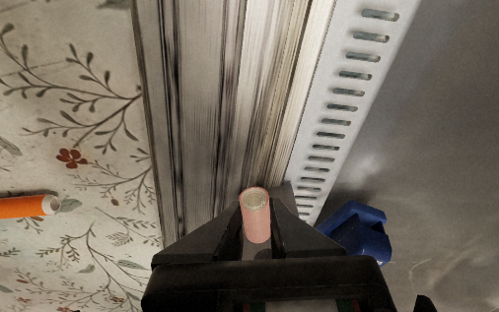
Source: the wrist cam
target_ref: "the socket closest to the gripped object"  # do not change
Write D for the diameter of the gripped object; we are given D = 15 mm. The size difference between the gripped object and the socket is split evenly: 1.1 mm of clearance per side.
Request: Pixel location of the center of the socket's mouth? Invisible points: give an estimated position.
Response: (266, 261)
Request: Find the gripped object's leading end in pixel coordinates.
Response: (258, 231)
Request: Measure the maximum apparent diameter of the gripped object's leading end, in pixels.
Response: 26 px
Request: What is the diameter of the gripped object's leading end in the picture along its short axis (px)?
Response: 23 px
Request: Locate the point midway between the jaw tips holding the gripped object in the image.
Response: (256, 209)
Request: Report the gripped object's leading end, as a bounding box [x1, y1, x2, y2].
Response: [245, 219, 271, 243]
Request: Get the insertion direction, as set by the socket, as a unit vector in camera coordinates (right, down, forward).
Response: [0.18, 0.67, 0.72]
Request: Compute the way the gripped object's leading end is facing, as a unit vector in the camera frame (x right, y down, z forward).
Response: [0.04, 0.63, 0.78]
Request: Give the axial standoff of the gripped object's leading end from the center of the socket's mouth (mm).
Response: 22.9 mm
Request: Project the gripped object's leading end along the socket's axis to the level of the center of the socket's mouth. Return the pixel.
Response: (265, 250)
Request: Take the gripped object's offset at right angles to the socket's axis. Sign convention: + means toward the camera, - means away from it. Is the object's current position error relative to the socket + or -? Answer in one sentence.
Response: The error is -.
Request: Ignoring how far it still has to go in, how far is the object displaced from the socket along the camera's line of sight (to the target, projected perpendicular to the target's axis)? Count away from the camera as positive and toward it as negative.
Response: +7.0 mm
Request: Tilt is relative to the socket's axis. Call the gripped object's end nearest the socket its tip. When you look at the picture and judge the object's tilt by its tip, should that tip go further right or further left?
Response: The tip should go further right.
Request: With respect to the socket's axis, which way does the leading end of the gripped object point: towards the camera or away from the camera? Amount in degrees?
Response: away, 7 degrees
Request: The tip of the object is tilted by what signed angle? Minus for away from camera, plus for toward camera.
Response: -7°
